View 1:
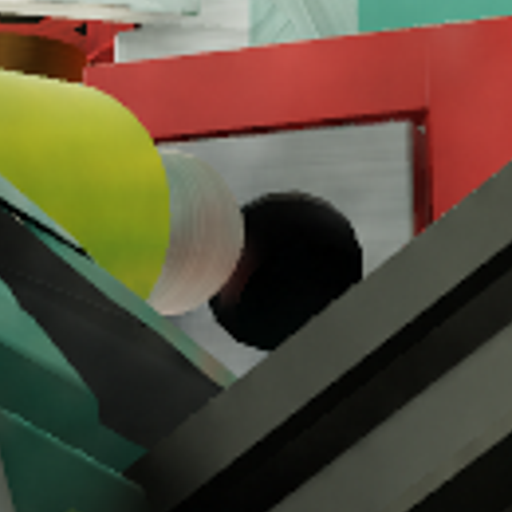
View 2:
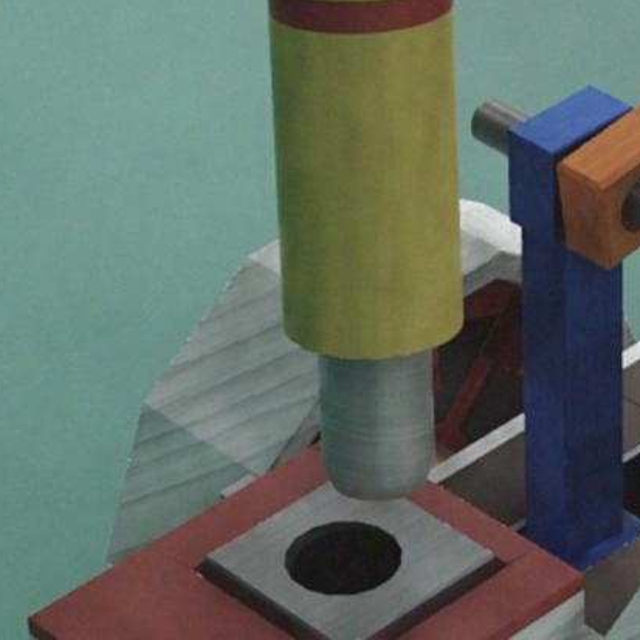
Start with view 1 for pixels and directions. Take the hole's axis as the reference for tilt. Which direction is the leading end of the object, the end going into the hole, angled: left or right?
right

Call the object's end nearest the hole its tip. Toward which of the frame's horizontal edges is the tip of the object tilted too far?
Toward the top edge

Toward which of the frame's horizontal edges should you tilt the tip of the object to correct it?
Toward the bottom edge

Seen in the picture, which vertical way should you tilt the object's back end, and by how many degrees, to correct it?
Up, 9.7°

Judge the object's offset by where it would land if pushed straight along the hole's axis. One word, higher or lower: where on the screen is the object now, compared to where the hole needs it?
higher

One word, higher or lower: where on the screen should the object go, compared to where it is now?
lower

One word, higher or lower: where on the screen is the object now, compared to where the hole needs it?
higher

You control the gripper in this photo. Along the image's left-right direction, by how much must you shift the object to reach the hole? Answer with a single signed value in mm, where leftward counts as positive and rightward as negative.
-5.4 mm
